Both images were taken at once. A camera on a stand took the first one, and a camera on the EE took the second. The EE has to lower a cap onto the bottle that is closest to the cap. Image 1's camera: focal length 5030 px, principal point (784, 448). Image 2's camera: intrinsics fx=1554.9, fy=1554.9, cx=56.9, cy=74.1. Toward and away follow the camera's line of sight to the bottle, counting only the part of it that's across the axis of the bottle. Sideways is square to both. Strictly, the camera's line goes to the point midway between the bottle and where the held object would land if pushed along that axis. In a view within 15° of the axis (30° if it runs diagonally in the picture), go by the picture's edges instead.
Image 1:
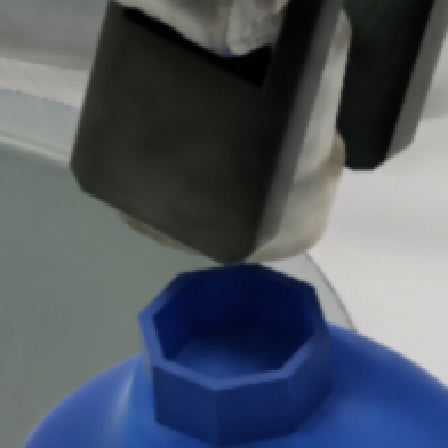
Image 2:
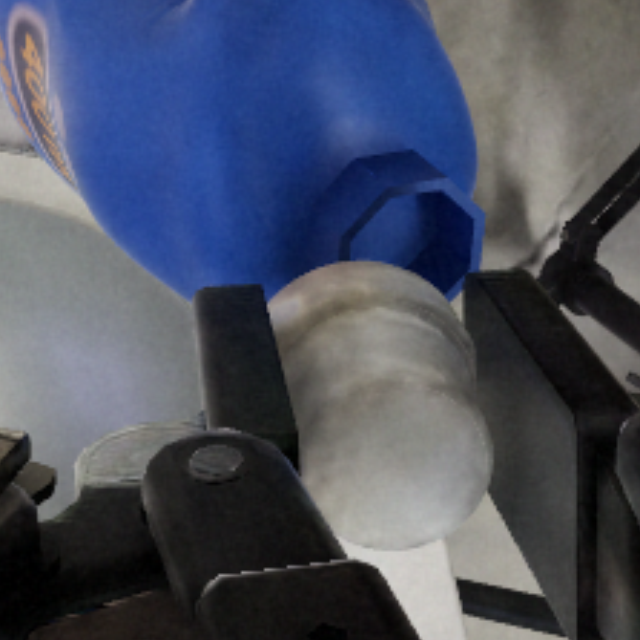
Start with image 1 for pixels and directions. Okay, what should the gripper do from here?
Swing the cap's tail end 17.5° left and 9.8° towards the camera, pivoting on its leading end. Shift the cap 1.2 mm right and 13.0 mm towards the camera. Then push it straight on.
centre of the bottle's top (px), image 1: (232, 324)
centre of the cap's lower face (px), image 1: (210, 200)
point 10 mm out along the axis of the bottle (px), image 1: (226, 251)
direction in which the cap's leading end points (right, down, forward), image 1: [-0.28, 0.82, 0.50]
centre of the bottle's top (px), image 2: (412, 255)
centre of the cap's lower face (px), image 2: (354, 362)
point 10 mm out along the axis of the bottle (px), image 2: (458, 298)
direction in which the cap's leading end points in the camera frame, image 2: [0.02, -0.25, 0.97]
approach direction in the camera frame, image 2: [-0.30, -0.37, 0.88]
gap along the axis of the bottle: 5.7 mm
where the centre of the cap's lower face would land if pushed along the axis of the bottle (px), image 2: (331, 335)
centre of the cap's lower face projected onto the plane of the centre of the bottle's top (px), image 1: (213, 242)
